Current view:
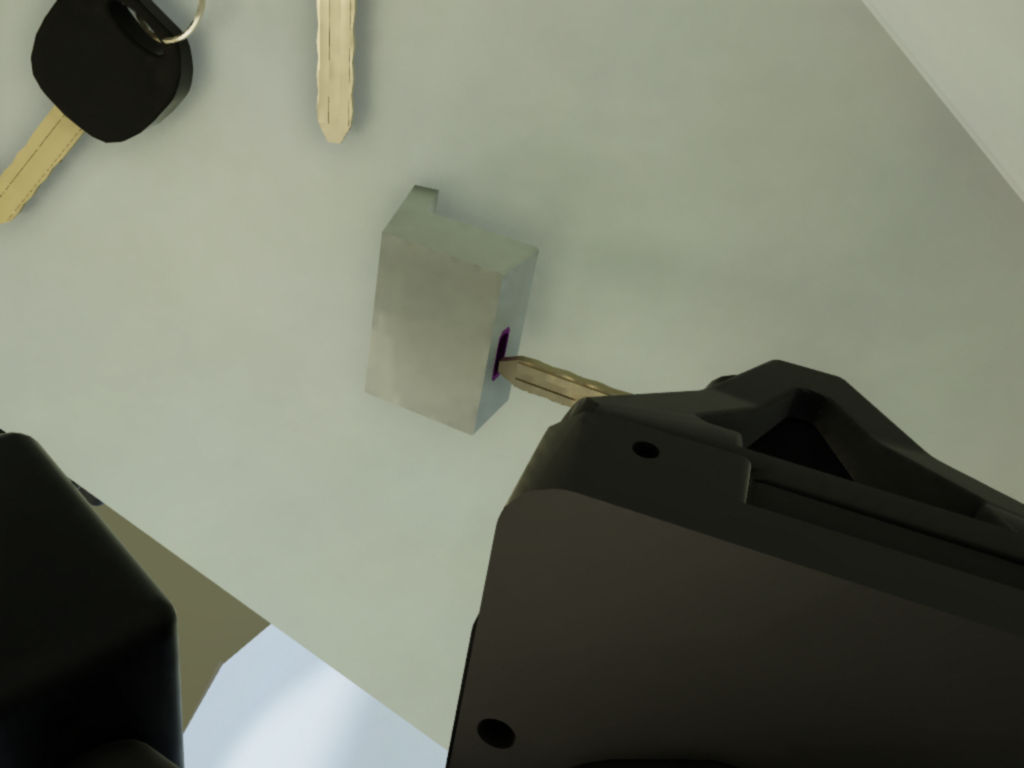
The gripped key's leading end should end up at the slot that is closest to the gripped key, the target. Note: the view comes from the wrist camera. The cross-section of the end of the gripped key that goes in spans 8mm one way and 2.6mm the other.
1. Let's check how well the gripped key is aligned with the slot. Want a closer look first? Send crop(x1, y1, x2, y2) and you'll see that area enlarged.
crop(450, 290, 600, 440)
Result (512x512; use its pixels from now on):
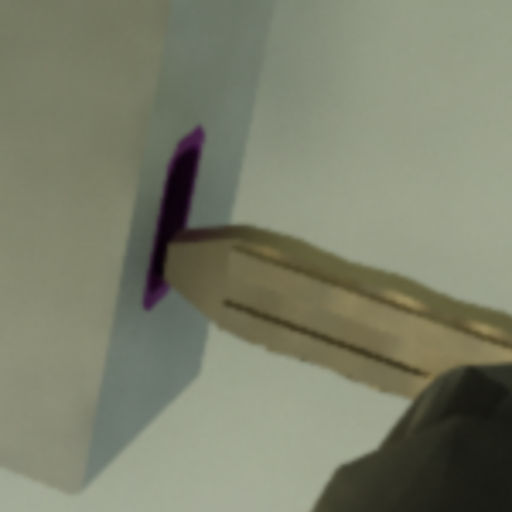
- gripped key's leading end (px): [170, 254]
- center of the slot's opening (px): [173, 218]
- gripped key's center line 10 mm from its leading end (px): [322, 309]
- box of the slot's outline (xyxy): [149, 144, 197, 292]
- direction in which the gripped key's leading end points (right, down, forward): [-0.92, -0.34, 0.21]
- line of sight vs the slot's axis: 73°
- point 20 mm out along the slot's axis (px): [472, 330]
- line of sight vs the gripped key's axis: 77°
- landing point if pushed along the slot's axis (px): [152, 247]

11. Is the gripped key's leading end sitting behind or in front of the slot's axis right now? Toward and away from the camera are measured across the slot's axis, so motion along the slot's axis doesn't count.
in front

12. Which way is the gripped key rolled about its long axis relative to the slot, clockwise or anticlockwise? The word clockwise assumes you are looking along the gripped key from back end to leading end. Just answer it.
anticlockwise

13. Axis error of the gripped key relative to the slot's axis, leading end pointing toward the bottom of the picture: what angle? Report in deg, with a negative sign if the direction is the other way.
1

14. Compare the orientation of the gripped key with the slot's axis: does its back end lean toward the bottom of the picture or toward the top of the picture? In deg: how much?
1° up
